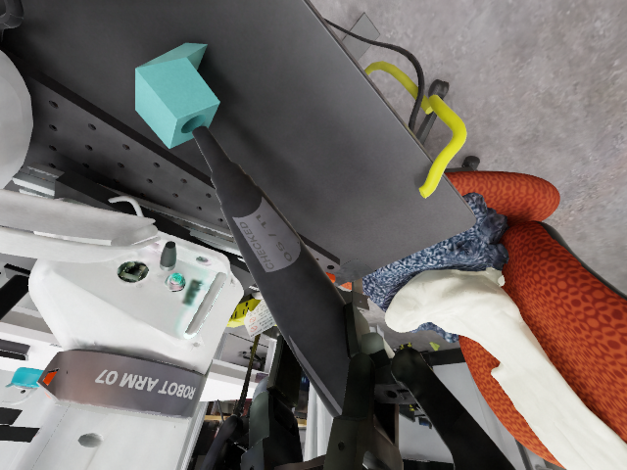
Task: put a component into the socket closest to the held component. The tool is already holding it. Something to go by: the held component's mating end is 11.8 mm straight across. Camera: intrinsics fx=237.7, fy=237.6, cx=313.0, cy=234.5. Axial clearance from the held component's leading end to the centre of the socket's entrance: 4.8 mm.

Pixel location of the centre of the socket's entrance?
(193, 124)

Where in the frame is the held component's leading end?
(199, 131)

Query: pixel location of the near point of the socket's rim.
(189, 119)

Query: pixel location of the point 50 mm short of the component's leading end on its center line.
(242, 201)

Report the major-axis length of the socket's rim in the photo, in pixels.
29 px

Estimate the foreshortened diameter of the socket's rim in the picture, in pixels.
11 px

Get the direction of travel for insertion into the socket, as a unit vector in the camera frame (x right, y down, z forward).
[-0.58, -0.77, -0.26]

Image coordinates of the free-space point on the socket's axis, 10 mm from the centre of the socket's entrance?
(205, 138)

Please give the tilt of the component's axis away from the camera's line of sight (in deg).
62°

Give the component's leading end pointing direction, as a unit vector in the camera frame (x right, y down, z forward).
[-0.51, -0.86, -0.06]

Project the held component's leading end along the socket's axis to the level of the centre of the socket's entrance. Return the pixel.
(194, 124)

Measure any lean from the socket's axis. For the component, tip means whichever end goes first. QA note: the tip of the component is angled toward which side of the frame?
Right

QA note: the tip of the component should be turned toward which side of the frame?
Left

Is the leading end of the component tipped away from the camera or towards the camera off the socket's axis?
away

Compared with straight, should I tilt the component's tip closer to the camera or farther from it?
Closer to the camera.

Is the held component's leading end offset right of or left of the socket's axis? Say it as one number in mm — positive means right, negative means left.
+0.4
